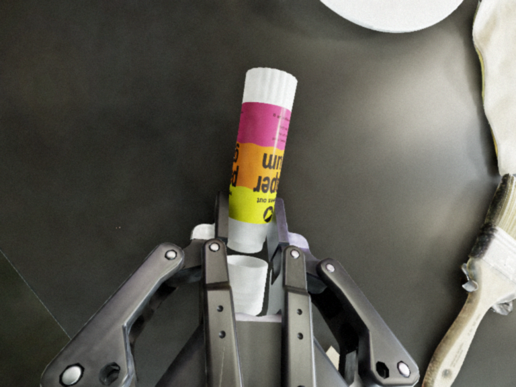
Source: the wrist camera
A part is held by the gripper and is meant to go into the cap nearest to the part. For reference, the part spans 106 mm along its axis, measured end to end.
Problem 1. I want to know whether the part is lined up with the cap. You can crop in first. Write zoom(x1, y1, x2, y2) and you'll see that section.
zoom(100, 110, 320, 330)
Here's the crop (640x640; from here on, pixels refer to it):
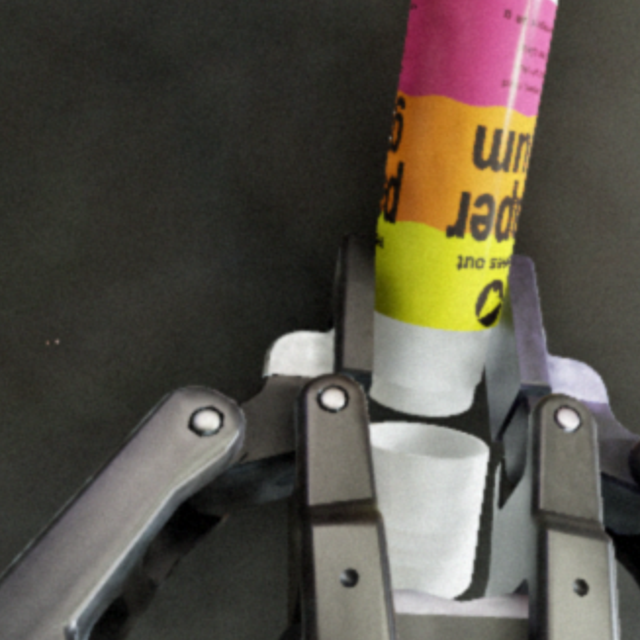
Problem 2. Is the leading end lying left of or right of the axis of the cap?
left
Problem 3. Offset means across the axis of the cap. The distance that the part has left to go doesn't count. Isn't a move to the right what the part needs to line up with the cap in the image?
Yes
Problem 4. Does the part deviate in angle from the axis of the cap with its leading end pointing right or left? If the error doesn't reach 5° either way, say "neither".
neither
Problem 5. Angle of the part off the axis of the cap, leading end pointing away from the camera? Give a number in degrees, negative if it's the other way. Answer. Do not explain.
11.5
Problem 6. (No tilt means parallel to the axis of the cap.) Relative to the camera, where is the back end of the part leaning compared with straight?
Toward the camera
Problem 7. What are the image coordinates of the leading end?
[418, 394]
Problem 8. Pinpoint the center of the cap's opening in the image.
[423, 439]
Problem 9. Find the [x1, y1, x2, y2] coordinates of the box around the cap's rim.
[362, 423, 483, 458]
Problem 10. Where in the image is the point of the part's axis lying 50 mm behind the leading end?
[454, 178]
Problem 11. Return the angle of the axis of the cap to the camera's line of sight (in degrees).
75.9°
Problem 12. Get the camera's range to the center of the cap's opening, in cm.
16.3 cm
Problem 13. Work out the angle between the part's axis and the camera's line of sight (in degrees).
67.9°
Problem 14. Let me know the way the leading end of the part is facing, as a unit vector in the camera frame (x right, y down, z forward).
[-0.17, 0.97, 0.16]
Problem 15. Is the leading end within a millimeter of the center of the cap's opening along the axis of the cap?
no
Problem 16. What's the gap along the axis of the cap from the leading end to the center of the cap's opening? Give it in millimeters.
9.9 mm
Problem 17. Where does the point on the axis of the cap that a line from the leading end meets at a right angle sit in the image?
[429, 396]
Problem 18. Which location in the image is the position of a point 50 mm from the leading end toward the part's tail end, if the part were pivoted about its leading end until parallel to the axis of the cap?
[449, 179]
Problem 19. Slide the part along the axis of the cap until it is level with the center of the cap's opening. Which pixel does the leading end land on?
[412, 438]
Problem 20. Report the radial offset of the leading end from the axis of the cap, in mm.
2.5 mm
